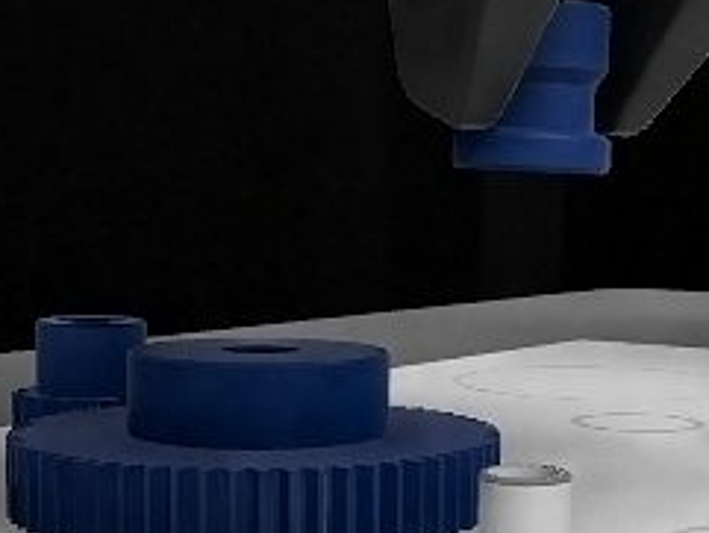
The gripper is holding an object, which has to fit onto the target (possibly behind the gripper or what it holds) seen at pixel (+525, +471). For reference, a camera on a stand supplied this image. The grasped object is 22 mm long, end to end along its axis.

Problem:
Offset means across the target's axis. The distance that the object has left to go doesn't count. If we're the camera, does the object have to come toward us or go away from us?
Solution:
toward us
